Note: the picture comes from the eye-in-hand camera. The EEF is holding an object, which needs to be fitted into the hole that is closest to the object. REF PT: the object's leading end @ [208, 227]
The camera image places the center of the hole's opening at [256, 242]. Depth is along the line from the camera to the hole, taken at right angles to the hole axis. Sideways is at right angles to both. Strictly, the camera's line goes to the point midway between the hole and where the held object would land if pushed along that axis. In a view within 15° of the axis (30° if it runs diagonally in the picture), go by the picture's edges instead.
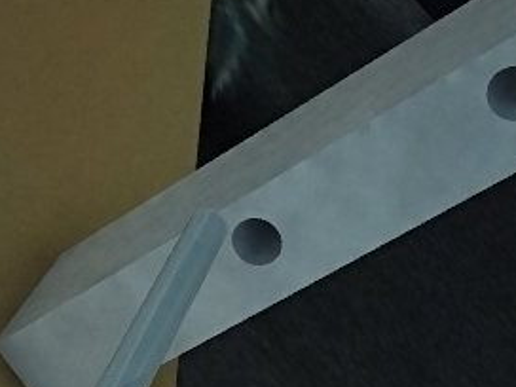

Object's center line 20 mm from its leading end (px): [176, 286]
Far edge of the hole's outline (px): [244, 261]
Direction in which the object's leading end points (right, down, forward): [0.29, -0.57, 0.77]
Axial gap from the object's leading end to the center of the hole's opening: 6.7 mm
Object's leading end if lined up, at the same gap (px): [246, 260]
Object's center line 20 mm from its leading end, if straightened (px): [172, 285]
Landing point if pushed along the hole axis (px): [219, 209]
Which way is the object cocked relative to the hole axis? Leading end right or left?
Left
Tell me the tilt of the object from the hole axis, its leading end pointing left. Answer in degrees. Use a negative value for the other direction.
2
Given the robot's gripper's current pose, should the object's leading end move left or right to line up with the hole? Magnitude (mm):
7.6 mm right
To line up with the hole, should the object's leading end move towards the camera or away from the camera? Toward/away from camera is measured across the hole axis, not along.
Away
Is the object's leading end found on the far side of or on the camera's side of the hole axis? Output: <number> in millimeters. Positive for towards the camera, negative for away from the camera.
1.6
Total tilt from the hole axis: 2°
